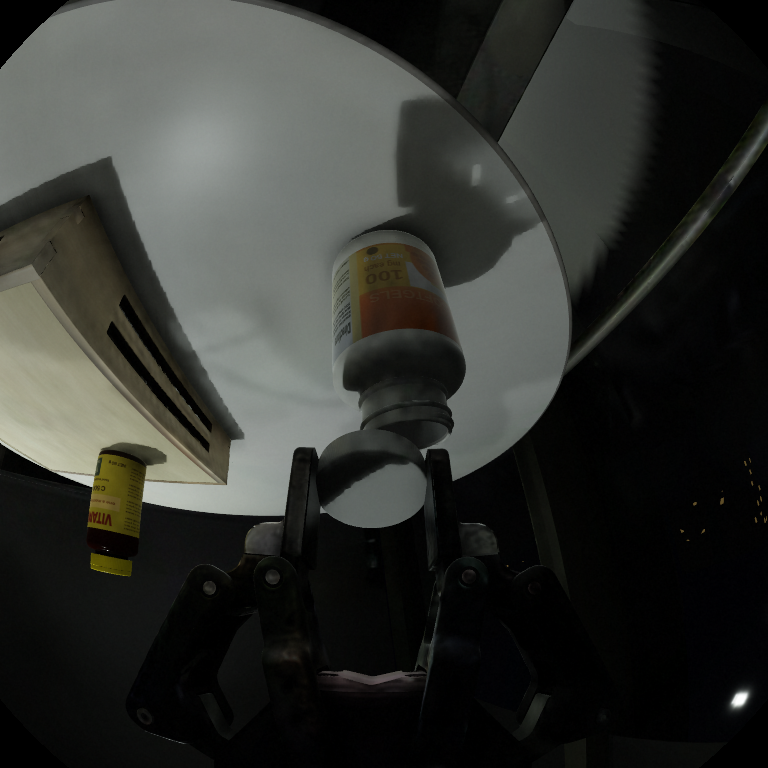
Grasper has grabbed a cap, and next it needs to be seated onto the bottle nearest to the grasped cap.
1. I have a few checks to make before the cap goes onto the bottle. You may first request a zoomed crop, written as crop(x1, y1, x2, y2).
crop(180, 330, 480, 630)
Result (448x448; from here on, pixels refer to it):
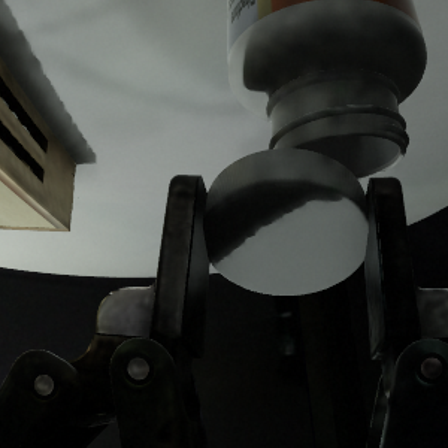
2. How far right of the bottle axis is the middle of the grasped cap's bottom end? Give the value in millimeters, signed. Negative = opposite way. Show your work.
Leading end at (286, 213), bottle at (341, 162)
Gap along the axis ≈ 12.6 mm
Pushed straight on, it lands at (282, 166)
Its miss has a component of 59.0 px left
Scale that way ≈ 3.86 px/mm
Offset = 59.0 / 3.86 = 15.3 mm
=> -15.3
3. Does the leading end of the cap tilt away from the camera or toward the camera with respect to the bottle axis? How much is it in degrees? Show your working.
If it were straight, the cap would be seen about 74° from end-on
It's seen about 43° from end-on
Its tail end leans 74 - 43 = 31° toward the camera, so its leading end points away from the camera
=> Away, 31°
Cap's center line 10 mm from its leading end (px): (286, 241)
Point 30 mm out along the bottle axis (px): (355, 275)
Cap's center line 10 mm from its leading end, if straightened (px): (289, 251)
